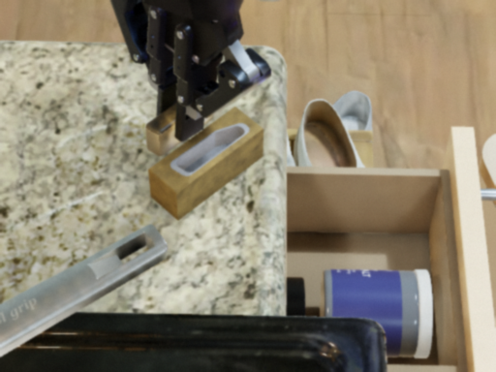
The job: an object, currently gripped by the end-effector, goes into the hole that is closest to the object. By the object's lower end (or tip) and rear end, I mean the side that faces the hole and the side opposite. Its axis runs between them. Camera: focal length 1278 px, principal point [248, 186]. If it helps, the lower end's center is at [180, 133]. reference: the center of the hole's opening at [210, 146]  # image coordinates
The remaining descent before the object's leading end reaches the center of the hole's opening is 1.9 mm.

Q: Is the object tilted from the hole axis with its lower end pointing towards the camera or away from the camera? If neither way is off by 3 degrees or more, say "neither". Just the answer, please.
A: neither
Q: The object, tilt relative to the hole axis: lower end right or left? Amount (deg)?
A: right, 0.5 degrees
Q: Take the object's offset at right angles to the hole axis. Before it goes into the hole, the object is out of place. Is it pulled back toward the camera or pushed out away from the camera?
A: Pushed out
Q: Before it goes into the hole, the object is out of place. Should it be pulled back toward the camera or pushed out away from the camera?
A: Pulled back
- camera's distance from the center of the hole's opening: 89.3 cm
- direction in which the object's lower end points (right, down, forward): [0.00, 0.59, 0.80]
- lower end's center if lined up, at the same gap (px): [210, 145]
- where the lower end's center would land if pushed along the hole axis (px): [180, 135]
